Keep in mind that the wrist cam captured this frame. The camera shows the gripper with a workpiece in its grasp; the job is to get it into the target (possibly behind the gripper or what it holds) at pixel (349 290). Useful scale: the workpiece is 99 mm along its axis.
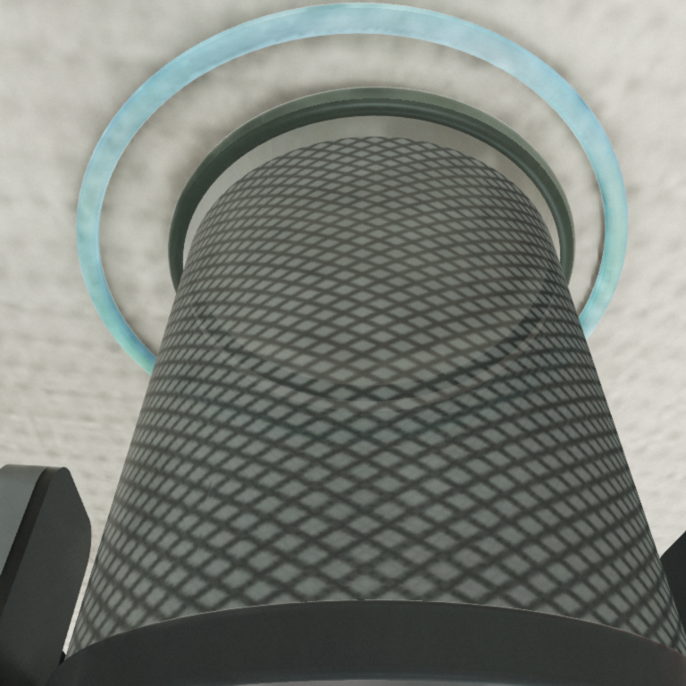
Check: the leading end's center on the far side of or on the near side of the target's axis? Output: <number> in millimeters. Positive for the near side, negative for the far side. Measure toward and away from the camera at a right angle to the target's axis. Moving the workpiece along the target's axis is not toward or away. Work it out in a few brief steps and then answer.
Leading end at (369, 271), target at (349, 290)
Gap along the axis ≈ 3.4 mm
Pushed straight in, it lands at (369, 262)
Its miss has a component of 28.2 px to the near side
Scale that way ≈ 3.2 px/mm
Offset = 28.2 / 3.2 = 8.8 mm
Answer: 8.8
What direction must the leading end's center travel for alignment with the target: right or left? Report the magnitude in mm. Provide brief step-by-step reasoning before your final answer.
Leading end at (369, 271), target at (349, 290)
Gap along the axis ≈ 3.4 mm
Pushed straight in, it lands at (369, 262)
Its miss has a component of 20.0 px right
Scale that way ≈ 4.18 px/mm
Offset = 20.0 / 4.18 = 4.8 mm
Answer: Left, 4.8 mm
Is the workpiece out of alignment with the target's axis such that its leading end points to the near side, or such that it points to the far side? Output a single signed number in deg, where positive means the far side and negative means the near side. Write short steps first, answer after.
If it were straight, the workpiece would be seen about 40° from end-on
It's seen about 41° from end-on
Its back end leans 41 - 40 = 1° to the far side, so its leading end points to the near side
Answer: -1
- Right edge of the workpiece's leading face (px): (565, 269)
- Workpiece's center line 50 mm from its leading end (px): (373, 455)
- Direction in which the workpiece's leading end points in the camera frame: [0.01, -0.73, 0.68]
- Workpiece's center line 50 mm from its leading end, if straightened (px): (374, 452)
